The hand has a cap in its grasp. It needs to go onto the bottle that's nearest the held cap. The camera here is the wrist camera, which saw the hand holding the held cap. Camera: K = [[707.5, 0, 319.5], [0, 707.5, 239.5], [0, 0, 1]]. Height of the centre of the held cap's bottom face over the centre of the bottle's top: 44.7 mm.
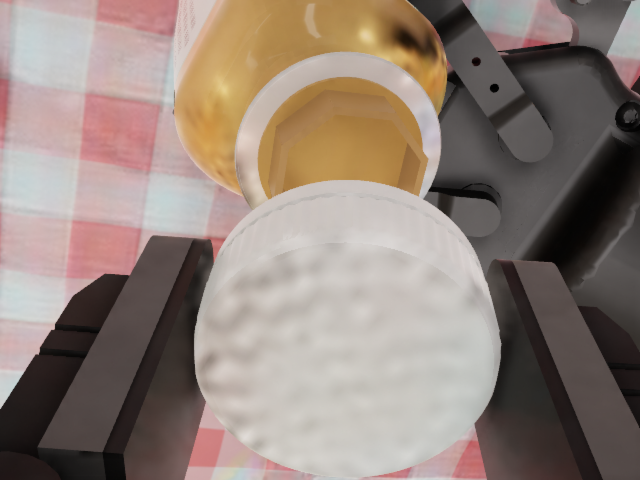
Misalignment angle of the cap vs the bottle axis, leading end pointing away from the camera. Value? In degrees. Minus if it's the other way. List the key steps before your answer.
Leading end at (346, 305)
10 mm back along its center line: (345, 352)
If it were straight, that would be at (362, 354)
The difference has a component of 6.2 px toward the camera
At about 6.55 px/mm, that's 6.2 / 6.55 = 0.9 mm
Its tail end leans asin(0.9 / 10) = 5° that way, so its leading end points away from the camera
Answer: 5
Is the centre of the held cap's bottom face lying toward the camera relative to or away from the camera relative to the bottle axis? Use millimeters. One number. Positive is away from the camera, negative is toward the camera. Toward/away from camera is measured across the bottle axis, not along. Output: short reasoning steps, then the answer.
Leading end at (346, 305), bottle at (350, 181)
Gap along the axis ≈ 44.7 mm
Pushed straight on, it lands at (300, 165)
Its miss has a component of 33.6 px toward the camera
Scale that way ≈ 4.84 px/mm
Offset = 33.6 / 4.84 = 6.9 mm
Answer: -6.9
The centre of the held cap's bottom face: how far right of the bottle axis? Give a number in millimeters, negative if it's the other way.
-7.6
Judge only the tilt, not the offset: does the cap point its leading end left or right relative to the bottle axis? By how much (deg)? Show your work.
Leading end at (346, 305)
10 mm back along its center line: (345, 352)
If it were straight, that would be at (362, 354)
The difference has a component of 14.7 px left
At about 8.51 px/mm, that's 14.7 / 8.51 = 1.7 mm
Its tail end leans asin(1.7 / 10) = 10° that way, so its leading end points right
Answer: Right, 10°
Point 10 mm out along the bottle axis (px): (361, 205)
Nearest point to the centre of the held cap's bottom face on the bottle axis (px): (415, 323)
